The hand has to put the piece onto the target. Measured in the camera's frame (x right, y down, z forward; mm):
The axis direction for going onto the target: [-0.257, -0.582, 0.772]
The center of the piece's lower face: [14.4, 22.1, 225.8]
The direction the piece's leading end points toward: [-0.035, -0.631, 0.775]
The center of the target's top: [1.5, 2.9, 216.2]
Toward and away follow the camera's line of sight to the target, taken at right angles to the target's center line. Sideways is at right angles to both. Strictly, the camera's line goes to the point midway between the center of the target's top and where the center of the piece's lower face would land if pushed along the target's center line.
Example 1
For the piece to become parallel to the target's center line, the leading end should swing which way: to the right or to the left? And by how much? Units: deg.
Left, 13°

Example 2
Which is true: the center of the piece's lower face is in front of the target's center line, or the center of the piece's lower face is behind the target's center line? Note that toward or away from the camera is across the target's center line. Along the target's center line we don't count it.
Behind

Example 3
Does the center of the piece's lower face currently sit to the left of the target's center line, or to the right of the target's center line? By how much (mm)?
Right, 4 mm
